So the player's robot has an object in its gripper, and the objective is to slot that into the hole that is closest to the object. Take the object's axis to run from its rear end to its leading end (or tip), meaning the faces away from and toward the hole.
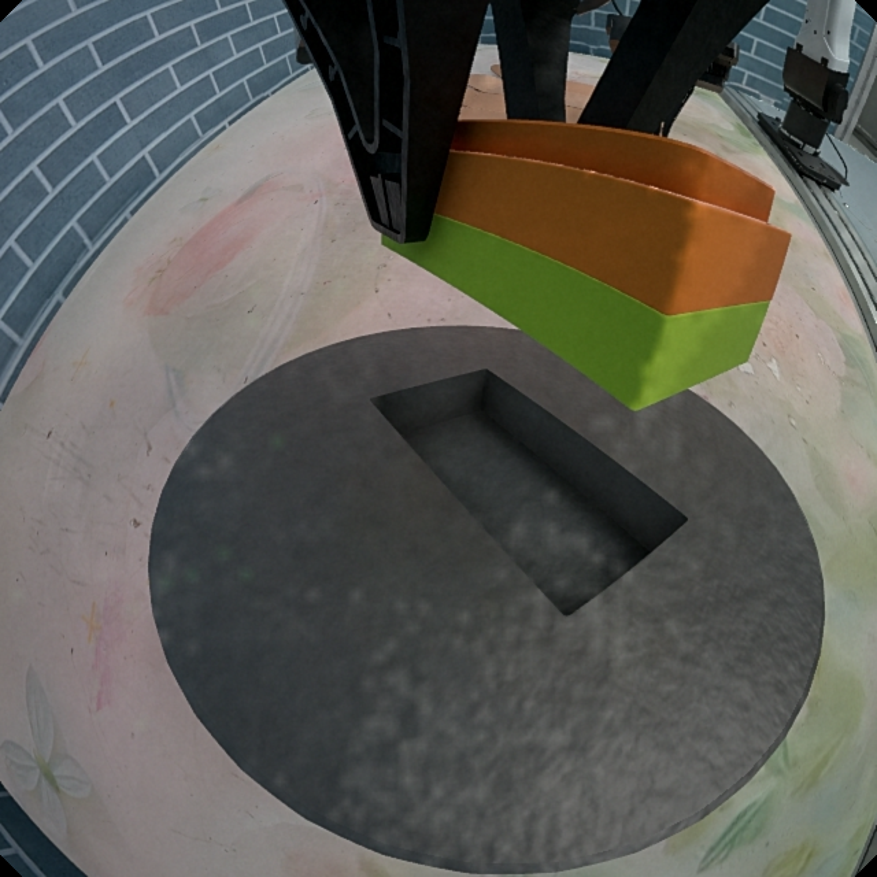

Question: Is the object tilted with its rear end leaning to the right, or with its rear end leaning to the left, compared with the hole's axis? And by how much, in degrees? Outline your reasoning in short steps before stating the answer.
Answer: Leading end at (541, 282)
20 mm back along its center line: (558, 161)
If it were straight, that would be at (555, 161)
The difference has a component of 2.7 px to the right
At about 6.74 px/mm, that's 2.7 / 6.74 = 0.4 mm
Its rear end leans asin(0.4 / 20) = 1° that way, so its leading end points to the left
So: right, 1°
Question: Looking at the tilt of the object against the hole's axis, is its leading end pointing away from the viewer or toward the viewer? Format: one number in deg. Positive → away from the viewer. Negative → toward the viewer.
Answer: 4
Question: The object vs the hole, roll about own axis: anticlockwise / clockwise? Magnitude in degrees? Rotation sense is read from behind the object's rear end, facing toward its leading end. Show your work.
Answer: Across its leading end, its midline runs from (461, 292) to (602, 277)
Matched to the hole, that would run from (464, 294) to (599, 276)
So it's rolled about 2° clockwise
So: clockwise, 2°
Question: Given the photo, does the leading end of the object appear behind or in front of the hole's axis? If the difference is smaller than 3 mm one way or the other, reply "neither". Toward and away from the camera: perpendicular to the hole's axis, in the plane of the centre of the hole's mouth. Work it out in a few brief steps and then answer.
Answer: Leading end at (541, 282), hole at (515, 453)
Gap along the axis ≈ 36.3 mm
Pushed straight in, it lands at (512, 458)
Its miss has a component of 5.2 px toward the viewer
Scale that way ≈ 2.95 px/mm
Offset = 5.2 / 2.95 = 1.8 mm
So: neither
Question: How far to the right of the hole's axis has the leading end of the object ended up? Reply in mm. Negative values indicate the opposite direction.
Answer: -0.4
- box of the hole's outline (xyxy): [368, 368, 689, 618]
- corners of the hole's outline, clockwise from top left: (368, 398), (486, 368), (689, 519), (566, 618)
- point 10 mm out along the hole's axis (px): (523, 412)
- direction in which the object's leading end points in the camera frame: [-0.04, 0.76, 0.65]
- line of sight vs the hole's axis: 53°
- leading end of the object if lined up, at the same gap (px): (544, 280)
